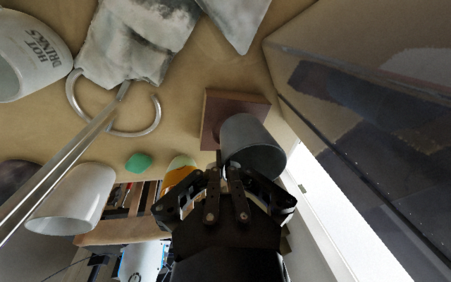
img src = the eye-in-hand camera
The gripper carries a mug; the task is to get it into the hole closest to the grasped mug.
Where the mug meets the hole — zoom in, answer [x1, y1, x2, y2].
[200, 90, 310, 200]
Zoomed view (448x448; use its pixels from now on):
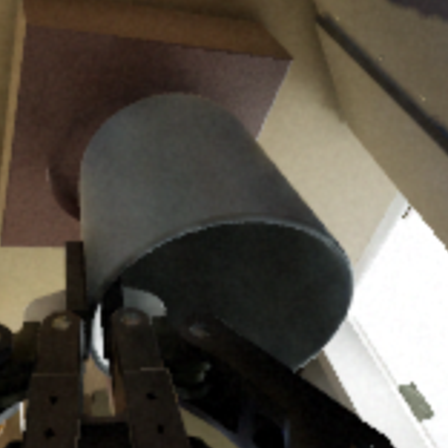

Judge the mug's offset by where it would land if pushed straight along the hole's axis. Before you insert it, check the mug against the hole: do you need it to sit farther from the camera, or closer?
Farther

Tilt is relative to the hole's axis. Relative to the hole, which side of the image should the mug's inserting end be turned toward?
Left

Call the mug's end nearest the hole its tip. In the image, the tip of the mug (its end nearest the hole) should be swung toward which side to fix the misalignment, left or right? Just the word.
left

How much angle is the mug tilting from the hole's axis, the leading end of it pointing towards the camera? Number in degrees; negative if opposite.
-5

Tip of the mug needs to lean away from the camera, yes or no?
No

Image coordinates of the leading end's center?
(165,171)

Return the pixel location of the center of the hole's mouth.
(133,166)

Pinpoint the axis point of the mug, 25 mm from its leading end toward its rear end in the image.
(177,204)

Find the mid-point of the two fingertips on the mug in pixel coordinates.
(91,262)

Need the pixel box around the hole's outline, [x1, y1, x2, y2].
[47, 89, 217, 230]

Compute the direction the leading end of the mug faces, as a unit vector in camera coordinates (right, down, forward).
[-0.11, -0.60, 0.79]

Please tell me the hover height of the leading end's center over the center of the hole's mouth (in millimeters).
21.5

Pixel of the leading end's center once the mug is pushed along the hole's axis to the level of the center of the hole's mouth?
(154,144)
